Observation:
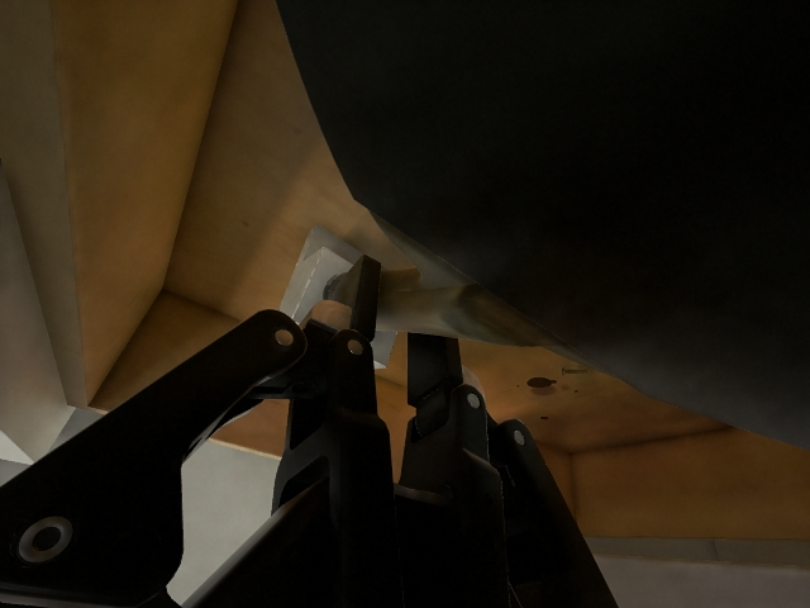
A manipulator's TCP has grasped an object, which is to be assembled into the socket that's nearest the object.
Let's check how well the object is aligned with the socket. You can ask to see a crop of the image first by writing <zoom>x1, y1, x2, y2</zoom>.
<zoom>230, 60, 580, 410</zoom>
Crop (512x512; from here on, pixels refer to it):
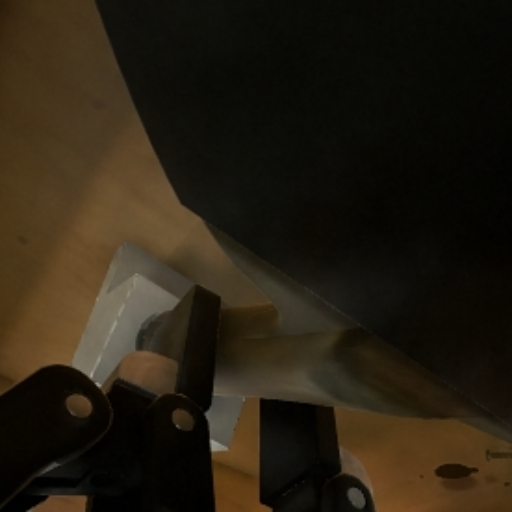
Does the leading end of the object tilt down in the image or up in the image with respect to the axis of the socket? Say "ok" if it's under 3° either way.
Up
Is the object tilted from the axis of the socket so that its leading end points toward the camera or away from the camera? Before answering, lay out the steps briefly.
Leading end at (191, 353)
50 mm back along its center line: (275, 353)
If it were straight, that would be at (297, 313)
The difference has a component of 30.9 px toward the camera
At about 3.15 px/mm, that's 30.9 / 3.15 = 9.8 mm
Its rear end leans asin(9.8 / 50) = 11° that way, so its leading end points away from the camera
Answer: Away
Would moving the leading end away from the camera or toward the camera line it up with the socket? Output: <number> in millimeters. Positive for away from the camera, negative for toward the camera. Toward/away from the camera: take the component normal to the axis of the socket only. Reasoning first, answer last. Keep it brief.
Leading end at (191, 353), socket at (184, 355)
Gap along the axis ≈ 4.5 mm
Pushed straight in, it lands at (184, 355)
Its miss has a component of 0.2 px away from the camera
Scale that way ≈ 2.71 px/mm
Offset = 0.2 / 2.71 = 0.1 mm
Answer: -0.1
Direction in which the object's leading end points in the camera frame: [-0.49, -0.01, 0.87]
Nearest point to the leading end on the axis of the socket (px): (191, 352)
